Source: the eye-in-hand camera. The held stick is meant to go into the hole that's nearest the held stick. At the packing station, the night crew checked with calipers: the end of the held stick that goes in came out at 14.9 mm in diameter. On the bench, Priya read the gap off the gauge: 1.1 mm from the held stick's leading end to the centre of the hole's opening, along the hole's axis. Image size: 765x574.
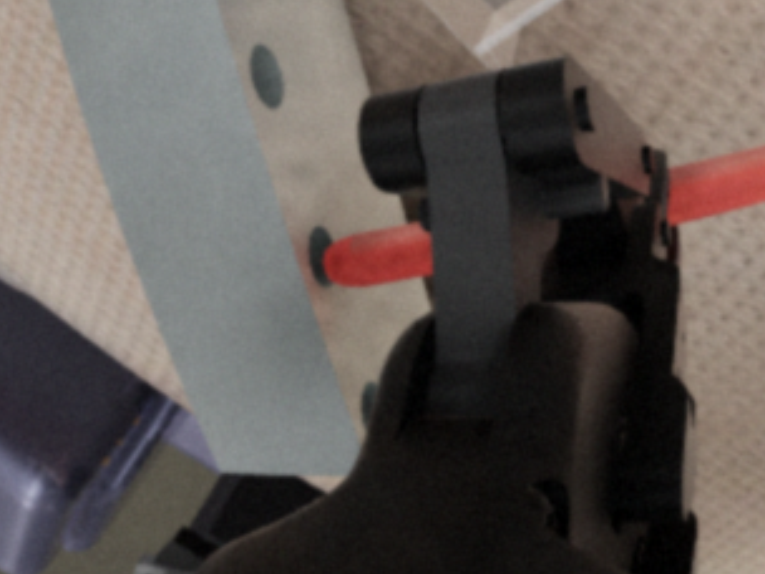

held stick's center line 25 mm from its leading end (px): (416, 251)
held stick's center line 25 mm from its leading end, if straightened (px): (416, 253)
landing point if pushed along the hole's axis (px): (326, 265)
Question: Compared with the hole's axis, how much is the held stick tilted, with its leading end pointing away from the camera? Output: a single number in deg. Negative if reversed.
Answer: -1
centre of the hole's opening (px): (323, 257)
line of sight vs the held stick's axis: 66°
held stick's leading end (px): (330, 265)
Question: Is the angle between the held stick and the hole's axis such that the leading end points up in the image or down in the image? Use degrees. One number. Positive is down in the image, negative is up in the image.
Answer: 1
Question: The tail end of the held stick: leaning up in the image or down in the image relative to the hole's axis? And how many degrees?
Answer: 1° up
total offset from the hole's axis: 2.9 mm
